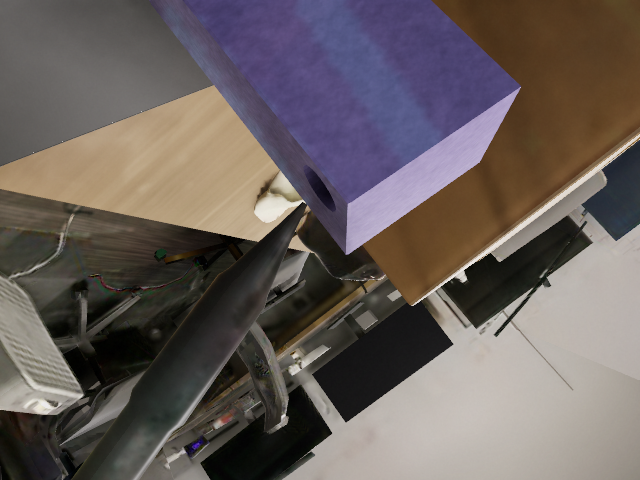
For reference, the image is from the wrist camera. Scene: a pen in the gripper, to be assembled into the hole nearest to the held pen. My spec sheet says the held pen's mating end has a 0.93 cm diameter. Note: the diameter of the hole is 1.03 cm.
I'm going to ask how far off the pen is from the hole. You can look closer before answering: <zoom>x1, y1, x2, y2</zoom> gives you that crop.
<zoom>160, 120, 370, 330</zoom>
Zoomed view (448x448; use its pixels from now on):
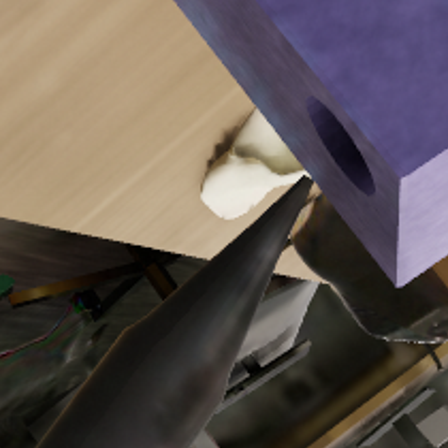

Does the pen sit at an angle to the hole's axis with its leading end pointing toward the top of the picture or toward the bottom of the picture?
up

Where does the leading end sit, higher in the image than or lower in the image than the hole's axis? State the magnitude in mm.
0.8 mm lower

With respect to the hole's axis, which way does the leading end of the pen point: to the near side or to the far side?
far side

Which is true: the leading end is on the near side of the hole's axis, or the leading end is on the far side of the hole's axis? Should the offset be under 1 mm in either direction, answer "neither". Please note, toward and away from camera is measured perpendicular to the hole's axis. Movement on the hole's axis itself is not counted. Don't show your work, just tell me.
far side
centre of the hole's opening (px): (340, 146)
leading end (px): (308, 178)
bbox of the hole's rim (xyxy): [305, 95, 375, 196]
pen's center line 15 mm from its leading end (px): (213, 311)
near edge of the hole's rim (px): (351, 138)
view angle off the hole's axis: 77°
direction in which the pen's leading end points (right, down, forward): [0.56, -0.80, 0.19]
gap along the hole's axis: 2.8 mm
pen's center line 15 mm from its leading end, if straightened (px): (172, 269)
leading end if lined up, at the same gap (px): (313, 164)
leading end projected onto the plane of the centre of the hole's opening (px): (333, 162)
